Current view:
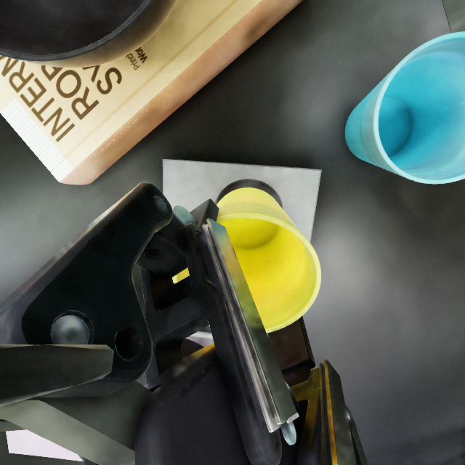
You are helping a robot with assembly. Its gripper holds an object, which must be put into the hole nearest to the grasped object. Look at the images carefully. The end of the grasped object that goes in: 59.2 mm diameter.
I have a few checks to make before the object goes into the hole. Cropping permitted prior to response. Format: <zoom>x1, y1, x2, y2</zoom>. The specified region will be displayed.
<zoom>160, 130, 340, 310</zoom>
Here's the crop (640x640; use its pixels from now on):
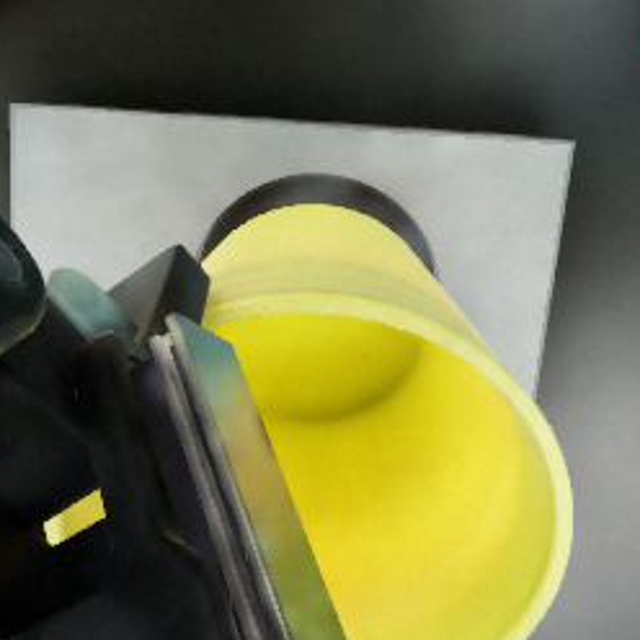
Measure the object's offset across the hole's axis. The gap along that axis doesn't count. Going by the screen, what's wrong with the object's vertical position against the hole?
It's low
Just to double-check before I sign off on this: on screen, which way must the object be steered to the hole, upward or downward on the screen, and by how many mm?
Upward, 3.1 mm
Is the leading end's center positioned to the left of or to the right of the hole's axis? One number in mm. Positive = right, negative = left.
-0.1
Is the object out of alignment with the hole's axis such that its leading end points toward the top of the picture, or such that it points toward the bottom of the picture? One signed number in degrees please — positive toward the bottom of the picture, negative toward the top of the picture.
-10
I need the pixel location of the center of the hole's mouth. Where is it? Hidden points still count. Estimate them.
(313, 298)
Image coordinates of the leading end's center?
(312, 317)
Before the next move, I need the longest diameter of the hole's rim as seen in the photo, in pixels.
251 px
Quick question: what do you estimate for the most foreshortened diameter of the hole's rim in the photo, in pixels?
241 px
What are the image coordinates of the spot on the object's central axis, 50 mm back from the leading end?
(310, 421)
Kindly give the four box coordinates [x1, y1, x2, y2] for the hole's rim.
[189, 173, 440, 415]
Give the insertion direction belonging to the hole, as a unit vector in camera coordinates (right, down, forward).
[0.07, -0.27, 0.96]
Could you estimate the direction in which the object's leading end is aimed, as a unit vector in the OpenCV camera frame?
[0.06, -0.43, 0.90]
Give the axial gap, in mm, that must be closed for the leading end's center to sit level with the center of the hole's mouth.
Hard to tell when looking along the axis: roughly 0 to 13 mm. A look from the side would settle it.
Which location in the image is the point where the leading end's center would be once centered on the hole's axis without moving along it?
(313, 304)
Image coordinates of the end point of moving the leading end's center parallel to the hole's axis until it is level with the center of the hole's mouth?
(312, 311)
